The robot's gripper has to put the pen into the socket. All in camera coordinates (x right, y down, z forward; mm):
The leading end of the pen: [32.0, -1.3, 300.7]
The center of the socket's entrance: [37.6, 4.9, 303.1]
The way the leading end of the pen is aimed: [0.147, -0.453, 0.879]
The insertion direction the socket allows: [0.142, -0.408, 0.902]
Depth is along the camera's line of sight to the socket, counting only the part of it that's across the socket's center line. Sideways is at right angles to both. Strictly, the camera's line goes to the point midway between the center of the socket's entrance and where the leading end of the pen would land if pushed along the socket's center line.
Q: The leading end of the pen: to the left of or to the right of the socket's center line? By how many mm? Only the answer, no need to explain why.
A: 6 mm left
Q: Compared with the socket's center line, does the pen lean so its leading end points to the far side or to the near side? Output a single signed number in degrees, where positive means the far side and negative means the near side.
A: -3
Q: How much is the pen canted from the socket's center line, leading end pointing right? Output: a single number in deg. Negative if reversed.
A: 0
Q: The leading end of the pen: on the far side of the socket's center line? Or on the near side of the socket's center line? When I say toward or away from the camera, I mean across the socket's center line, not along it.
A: near side
